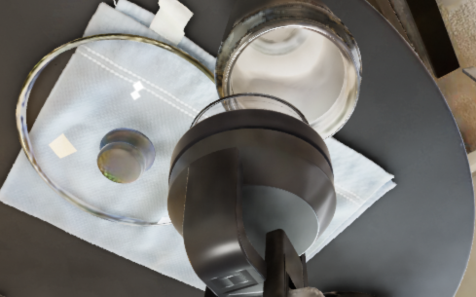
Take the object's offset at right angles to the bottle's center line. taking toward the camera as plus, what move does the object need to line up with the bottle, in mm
+25.2 mm
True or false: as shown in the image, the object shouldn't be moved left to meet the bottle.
True
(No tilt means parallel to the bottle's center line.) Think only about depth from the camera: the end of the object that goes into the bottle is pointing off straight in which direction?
Toward the camera
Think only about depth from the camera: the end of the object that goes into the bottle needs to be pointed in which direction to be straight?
Away from the camera
